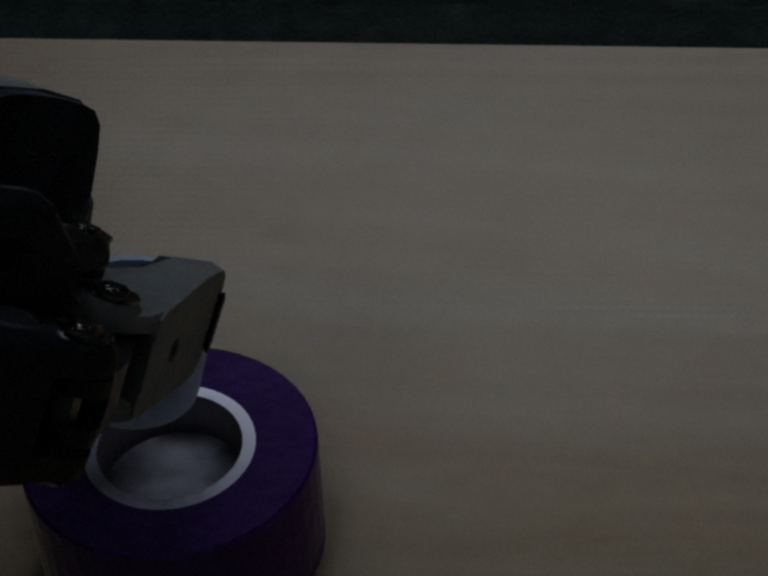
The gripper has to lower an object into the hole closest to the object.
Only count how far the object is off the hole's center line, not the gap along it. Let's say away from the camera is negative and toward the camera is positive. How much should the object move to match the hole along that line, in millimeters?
+3.8 mm

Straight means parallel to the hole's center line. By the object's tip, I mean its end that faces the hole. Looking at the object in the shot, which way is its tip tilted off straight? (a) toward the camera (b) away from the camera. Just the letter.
a

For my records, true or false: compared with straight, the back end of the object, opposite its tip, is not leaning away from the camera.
False

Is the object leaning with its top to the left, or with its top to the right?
Top to the right

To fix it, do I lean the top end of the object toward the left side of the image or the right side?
Left side

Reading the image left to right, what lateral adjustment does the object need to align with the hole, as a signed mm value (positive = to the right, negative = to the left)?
+5.5 mm

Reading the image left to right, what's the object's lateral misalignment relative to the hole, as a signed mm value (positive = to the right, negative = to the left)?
-5.5 mm
